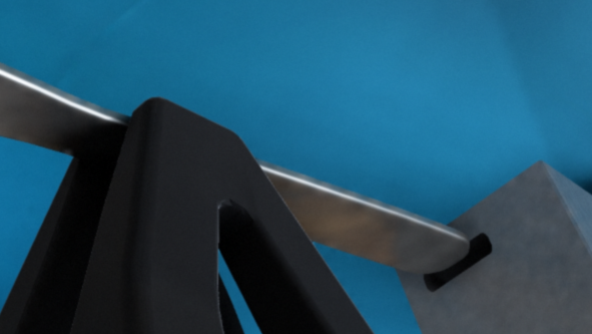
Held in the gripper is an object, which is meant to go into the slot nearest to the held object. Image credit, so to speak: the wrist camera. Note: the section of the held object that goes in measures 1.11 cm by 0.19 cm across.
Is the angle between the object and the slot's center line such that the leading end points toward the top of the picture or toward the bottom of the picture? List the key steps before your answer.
Leading end at (456, 259)
50 mm back along its center line: (243, 186)
If it were straight, that would be at (257, 161)
The difference has a component of 28.3 px toward the bottom of the picture
At about 7.91 px/mm, that's 28.3 / 7.91 = 3.6 mm
Its rear end leans asin(3.6 / 50) = 4° that way, so its leading end points toward the top of the picture
Answer: up
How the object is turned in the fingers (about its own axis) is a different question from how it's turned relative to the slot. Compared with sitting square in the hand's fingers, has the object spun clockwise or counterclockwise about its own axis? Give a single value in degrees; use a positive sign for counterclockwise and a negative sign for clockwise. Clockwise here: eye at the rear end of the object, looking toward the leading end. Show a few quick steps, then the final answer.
Across its leading end, its midline runs from (439, 270) to (473, 247)
Square in the fingers, that would run from (438, 269) to (473, 248)
So it's rolled about 1° counterclockwise
Answer: 1
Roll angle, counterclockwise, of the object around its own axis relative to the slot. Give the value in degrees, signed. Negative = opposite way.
-3
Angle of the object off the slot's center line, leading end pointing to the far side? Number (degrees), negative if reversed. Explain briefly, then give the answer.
If it were straight, the object would be seen about 34° from end-on
It's seen about 34° from end-on
Its rear end leans 34 - 34 = 0°
Answer: 0
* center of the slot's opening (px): (457, 262)
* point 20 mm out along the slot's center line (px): (388, 229)
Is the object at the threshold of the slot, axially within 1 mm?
yes
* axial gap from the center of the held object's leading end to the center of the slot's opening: 0.6 mm
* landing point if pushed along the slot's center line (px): (457, 260)
